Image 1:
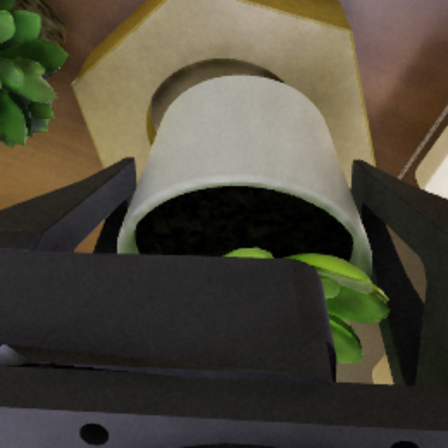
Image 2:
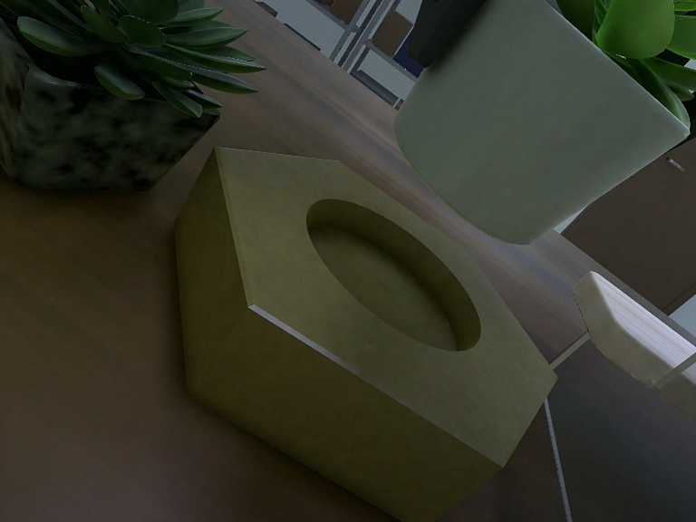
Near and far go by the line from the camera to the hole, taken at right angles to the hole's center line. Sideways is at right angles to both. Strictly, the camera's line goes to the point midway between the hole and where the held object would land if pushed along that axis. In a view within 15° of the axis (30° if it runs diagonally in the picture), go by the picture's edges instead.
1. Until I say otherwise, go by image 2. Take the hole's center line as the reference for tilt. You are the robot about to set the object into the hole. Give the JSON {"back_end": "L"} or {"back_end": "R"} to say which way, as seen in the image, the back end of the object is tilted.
{"back_end": "R"}
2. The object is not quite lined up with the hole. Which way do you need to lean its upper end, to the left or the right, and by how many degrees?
To the left, 4°
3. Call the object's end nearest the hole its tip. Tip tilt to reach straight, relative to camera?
6° toward the camera.
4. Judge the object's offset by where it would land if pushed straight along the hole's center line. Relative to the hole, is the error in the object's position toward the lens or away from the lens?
Away from the lens
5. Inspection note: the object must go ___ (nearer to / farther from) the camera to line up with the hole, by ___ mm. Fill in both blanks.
Nearer to, 18.9 mm
